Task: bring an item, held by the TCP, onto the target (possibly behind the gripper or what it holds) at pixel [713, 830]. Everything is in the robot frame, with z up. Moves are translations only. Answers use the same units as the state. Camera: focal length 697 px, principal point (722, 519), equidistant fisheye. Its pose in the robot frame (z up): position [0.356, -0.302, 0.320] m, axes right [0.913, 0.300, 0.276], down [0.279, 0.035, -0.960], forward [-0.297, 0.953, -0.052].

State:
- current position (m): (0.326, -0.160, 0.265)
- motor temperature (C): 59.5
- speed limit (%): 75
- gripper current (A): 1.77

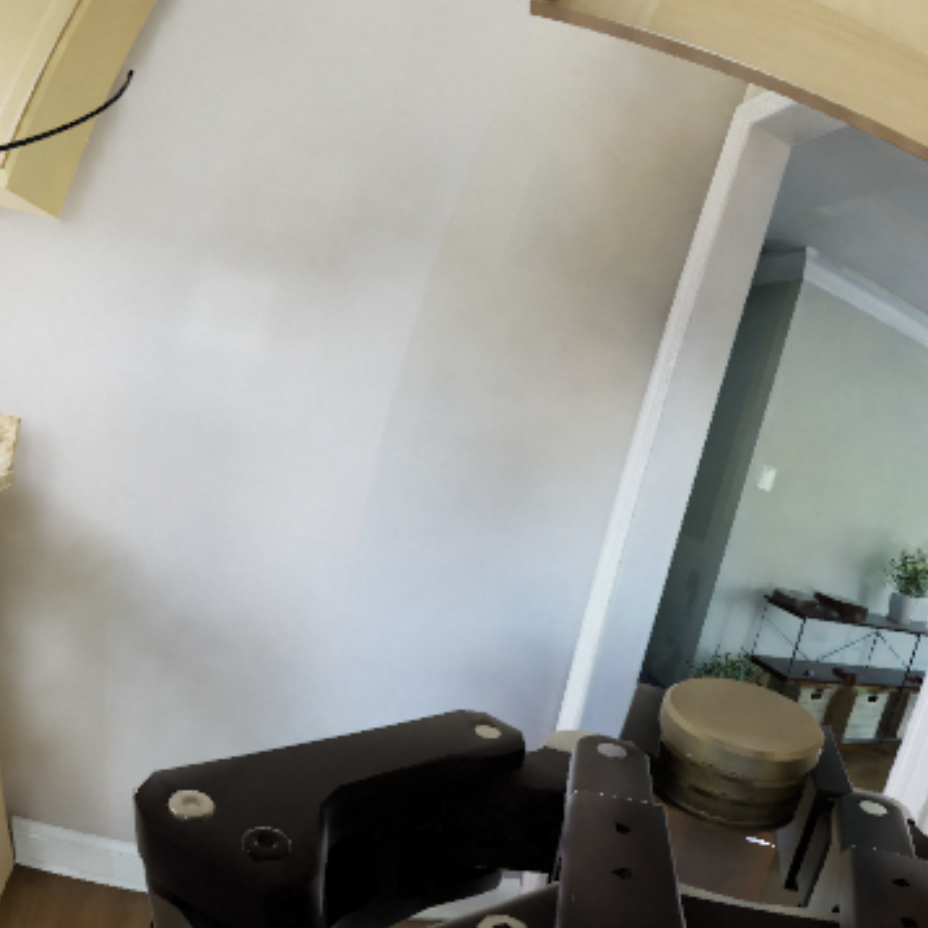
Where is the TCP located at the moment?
(0.326, -0.160, 0.265)
